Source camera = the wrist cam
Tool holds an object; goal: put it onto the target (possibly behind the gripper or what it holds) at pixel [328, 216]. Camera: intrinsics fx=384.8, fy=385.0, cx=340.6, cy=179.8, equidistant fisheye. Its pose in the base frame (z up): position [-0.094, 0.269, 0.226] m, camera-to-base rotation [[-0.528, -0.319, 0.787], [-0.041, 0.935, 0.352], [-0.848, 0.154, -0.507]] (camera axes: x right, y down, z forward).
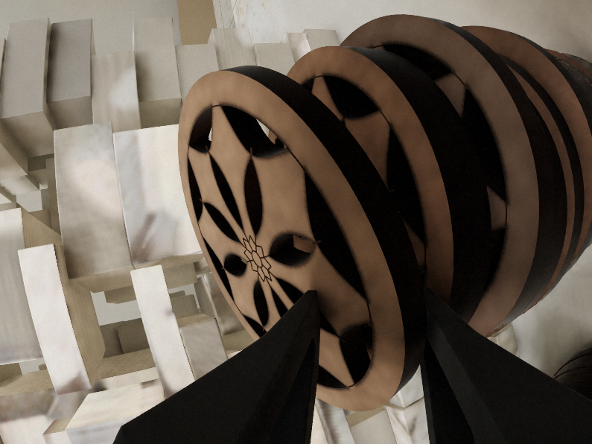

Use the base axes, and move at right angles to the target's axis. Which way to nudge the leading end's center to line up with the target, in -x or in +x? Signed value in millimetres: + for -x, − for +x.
-5.1
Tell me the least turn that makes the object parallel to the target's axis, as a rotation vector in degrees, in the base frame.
[7, 12, 0]
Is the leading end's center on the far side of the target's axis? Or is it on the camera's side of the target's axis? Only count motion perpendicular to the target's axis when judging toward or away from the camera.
camera's side
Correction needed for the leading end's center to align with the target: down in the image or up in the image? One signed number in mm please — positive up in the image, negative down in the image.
7.5
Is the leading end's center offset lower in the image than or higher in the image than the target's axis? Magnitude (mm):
7.5 mm lower
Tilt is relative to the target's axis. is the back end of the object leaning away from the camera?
no
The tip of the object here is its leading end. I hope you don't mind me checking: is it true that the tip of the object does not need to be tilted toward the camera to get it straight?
No
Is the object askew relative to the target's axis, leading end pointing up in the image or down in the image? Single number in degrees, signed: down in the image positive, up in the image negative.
-12
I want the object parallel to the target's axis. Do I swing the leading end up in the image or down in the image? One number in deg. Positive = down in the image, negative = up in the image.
12
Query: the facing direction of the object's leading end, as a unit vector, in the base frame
[0.21, -0.11, -0.97]
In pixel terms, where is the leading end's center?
(278,248)
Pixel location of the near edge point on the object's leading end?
(402,216)
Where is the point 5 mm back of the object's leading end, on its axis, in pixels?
(267,253)
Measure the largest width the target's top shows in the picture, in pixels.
333
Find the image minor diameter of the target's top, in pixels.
174
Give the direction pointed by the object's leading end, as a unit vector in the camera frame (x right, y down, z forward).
[0.72, -0.32, 0.62]
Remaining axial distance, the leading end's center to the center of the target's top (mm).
25.0 mm
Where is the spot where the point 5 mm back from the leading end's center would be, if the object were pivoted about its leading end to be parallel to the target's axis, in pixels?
(265,251)
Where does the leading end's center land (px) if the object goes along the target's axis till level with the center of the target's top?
(334,234)
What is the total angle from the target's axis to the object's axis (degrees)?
14
